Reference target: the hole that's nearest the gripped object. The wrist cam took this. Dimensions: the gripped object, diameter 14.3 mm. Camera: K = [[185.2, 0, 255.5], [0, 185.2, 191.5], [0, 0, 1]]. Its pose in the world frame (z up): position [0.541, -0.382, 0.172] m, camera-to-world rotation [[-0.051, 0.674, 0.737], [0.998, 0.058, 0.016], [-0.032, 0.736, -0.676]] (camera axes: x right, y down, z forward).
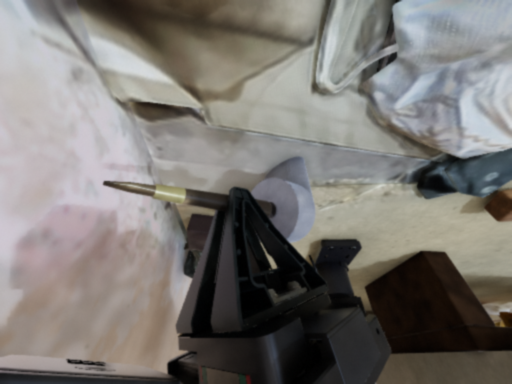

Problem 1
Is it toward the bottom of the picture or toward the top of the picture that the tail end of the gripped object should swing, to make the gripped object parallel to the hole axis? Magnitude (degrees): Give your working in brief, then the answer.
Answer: Leading end at (266, 209)
50 mm back along its center line: (213, 200)
If it were straight, that would be at (218, 204)
The difference has a component of 2.8 px toward the top of the picture
At about 1.55 px/mm, that's 2.8 / 1.55 = 1.8 mm
Its tail end leans asin(1.8 / 50) = 2° that way, so its leading end points toward the bottom of the picture
Answer: 2 degrees down
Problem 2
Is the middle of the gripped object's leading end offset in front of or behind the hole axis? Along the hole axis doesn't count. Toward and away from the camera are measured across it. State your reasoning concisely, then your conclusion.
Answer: Leading end at (266, 209), hole at (269, 210)
Gap along the axis ≈ 10.9 mm
Pushed straight in, it lands at (274, 210)
Its miss has a component of 4.9 px toward the viewer
Scale that way ≈ 0.9 px/mm
Offset = 4.9 / 0.9 = 5.4 mm
Answer: In front
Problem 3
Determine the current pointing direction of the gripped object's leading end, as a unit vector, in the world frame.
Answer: [0.56, 0.75, -0.34]
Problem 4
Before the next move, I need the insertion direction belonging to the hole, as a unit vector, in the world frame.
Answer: [0.60, 0.68, -0.42]
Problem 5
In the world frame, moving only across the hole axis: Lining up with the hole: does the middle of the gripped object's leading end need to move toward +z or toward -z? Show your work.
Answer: Move toward the bottom of the picture ≈ 0.3 mm, along [0.61, -0.05, 0.79]
Move away from the viewer ≈ 5.4 mm, along [0.52, -0.73, -0.44]
z: 0.3 × 0.79 + 5.4 × -0.44 = -2.1 mm
Answer: -z
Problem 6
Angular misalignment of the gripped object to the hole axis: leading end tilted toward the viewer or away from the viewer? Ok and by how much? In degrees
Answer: 7 degrees toward
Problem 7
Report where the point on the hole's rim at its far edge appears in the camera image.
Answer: (262, 209)
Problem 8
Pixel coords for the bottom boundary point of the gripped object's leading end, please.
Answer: (265, 217)
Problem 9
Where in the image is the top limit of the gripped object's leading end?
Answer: (267, 201)
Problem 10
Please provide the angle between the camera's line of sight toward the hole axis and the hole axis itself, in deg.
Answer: 37
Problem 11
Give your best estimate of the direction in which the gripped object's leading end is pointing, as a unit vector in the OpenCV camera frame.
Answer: [0.74, 0.17, 0.65]
